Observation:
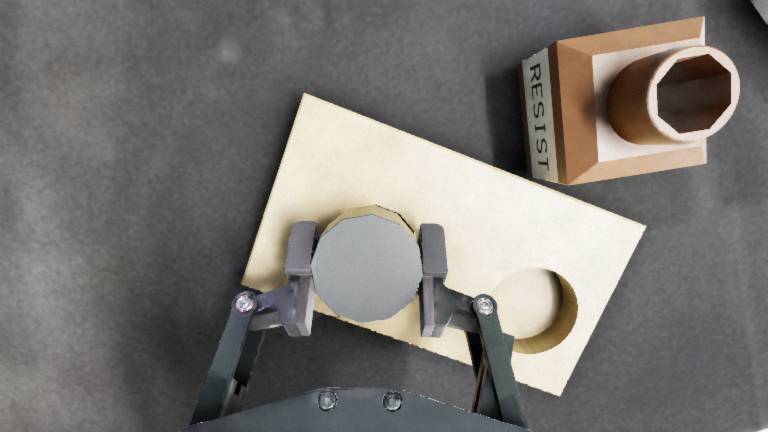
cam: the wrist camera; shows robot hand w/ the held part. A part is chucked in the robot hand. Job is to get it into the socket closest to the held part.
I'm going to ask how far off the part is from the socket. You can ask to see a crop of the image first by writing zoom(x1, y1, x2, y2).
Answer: zoom(260, 120, 480, 340)
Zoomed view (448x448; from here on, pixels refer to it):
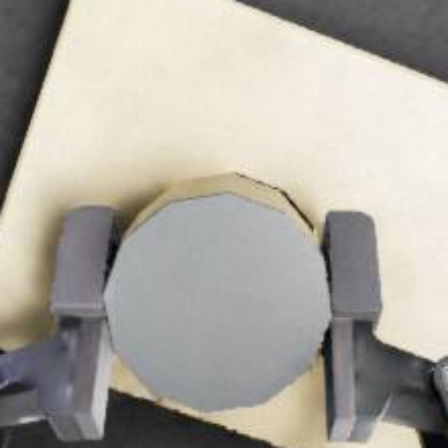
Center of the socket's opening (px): [224, 270]
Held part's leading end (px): [221, 269]
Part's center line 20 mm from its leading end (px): [218, 301]
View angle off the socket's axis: 16 degrees
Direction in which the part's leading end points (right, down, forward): [-0.01, -0.16, 0.99]
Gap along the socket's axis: 10 mm
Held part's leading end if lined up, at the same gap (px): [222, 285]
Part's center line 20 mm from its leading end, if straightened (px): [216, 304]
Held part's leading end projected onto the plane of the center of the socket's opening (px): [223, 255]
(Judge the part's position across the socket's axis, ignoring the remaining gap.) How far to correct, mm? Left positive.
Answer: -1 mm
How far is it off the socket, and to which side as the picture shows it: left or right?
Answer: 1 mm to the left
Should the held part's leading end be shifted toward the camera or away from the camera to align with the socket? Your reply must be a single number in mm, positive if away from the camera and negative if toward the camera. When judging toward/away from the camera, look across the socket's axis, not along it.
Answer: 3
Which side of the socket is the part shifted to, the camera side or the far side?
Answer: The camera side, 3 mm.
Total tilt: 1 degree
